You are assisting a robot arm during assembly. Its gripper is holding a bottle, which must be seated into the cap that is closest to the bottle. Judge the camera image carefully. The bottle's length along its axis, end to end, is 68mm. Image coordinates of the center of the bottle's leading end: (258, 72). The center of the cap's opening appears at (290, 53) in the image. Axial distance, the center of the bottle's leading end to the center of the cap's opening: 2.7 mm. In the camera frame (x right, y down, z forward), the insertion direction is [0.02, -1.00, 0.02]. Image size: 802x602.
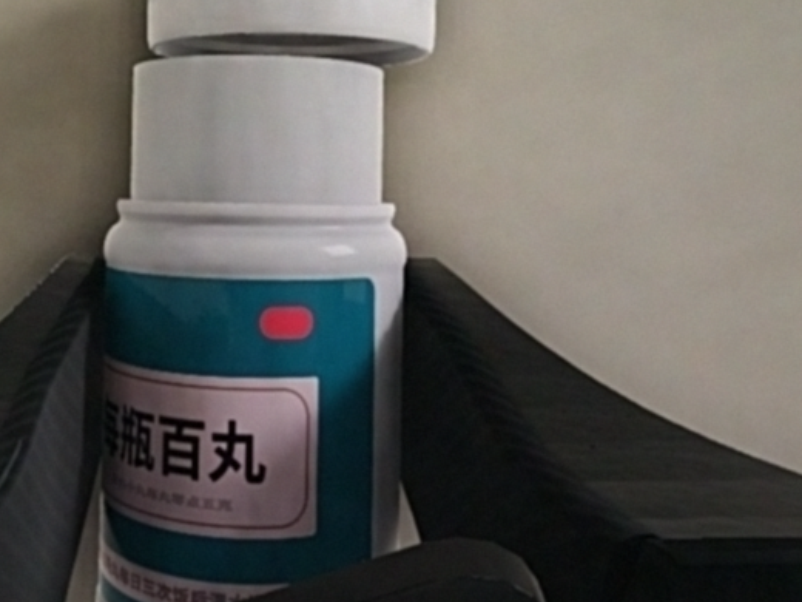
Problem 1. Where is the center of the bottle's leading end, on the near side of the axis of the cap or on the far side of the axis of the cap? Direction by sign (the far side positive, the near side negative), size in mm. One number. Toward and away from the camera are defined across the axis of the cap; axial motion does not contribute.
-2

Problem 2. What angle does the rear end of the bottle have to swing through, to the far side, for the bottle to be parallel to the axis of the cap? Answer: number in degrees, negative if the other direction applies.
1

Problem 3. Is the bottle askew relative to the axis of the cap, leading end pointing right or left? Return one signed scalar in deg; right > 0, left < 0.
0
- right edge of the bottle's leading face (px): (381, 74)
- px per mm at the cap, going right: 8.0
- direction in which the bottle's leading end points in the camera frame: [0.02, -1.00, 0.03]
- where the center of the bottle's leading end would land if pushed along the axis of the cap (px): (258, 50)
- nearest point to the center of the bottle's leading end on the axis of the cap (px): (289, 74)
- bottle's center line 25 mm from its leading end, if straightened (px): (253, 275)
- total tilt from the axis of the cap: 1 degree
